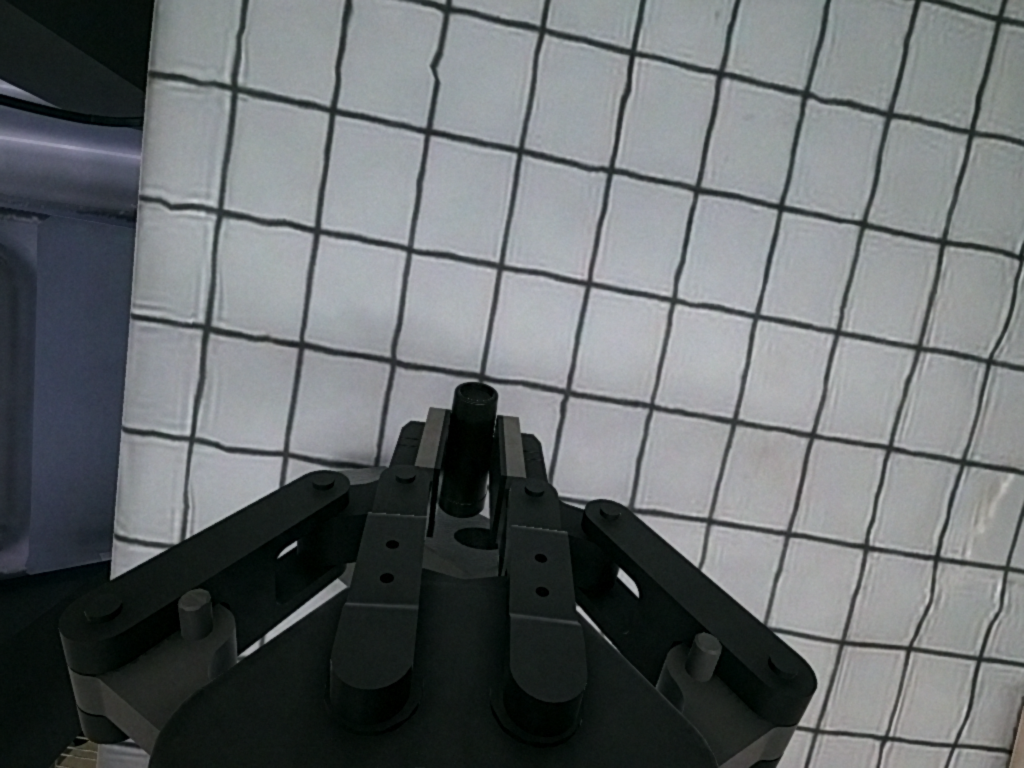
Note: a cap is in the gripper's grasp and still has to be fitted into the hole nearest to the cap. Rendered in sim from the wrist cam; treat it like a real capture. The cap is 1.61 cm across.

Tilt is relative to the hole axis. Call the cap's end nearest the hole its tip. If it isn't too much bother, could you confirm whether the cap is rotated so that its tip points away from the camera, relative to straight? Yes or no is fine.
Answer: Yes
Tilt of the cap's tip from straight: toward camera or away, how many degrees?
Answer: Away, 20.6°
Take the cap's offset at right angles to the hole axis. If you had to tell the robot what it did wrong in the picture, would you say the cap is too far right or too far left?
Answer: I'd say it's too far left.
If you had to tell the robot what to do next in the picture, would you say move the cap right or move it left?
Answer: I'd say move it right.
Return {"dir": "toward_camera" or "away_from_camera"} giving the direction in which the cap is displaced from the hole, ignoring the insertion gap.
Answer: {"dir": "away_from_camera"}
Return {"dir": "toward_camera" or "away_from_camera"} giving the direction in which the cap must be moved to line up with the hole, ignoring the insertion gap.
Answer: {"dir": "toward_camera"}
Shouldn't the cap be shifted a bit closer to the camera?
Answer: Yes
